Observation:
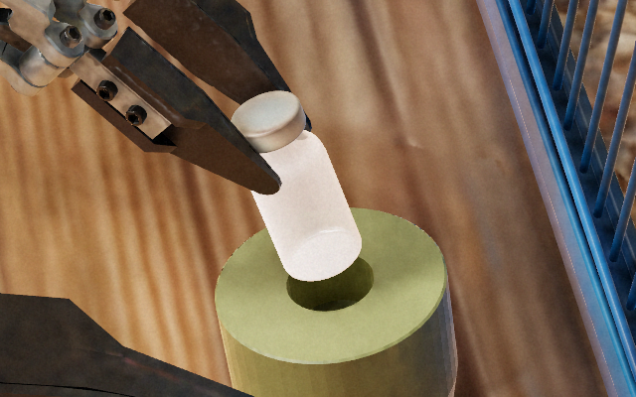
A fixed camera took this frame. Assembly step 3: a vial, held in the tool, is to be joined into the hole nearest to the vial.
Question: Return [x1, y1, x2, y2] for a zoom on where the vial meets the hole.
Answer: [180, 70, 490, 380]
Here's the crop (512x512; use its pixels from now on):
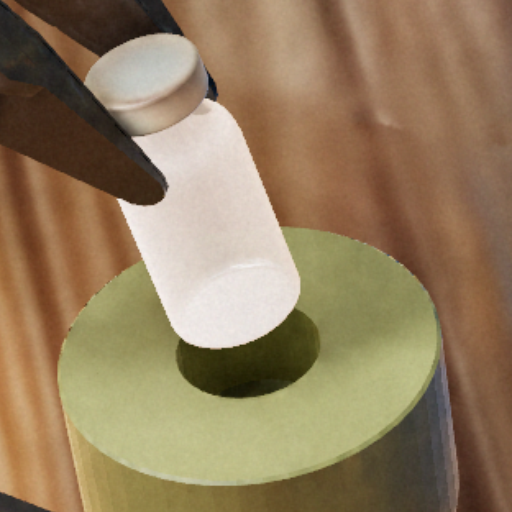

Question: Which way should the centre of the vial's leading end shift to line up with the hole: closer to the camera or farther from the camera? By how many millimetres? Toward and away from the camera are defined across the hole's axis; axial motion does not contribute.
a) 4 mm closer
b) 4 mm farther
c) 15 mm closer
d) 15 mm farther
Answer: a

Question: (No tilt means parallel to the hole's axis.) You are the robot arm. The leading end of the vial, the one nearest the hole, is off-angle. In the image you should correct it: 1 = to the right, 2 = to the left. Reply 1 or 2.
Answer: 2

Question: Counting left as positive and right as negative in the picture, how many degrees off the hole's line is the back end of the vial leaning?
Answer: 10°

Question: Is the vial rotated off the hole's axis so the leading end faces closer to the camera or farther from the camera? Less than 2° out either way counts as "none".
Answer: closer

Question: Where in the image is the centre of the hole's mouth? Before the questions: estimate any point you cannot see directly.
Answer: [248, 348]

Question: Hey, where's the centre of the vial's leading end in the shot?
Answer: [238, 307]

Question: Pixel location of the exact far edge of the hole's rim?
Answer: [240, 301]

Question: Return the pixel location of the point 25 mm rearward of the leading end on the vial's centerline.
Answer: [191, 195]

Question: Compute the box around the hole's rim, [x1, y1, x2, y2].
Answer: [175, 300, 320, 398]

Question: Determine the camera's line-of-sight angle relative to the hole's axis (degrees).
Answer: 49

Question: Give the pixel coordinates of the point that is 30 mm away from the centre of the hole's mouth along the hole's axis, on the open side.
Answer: [225, 212]

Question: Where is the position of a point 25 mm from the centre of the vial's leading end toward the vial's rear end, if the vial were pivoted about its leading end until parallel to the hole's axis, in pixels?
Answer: [219, 193]

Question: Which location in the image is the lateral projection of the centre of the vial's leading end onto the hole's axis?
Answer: [244, 323]

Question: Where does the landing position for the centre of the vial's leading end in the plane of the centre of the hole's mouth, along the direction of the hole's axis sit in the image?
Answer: [242, 332]
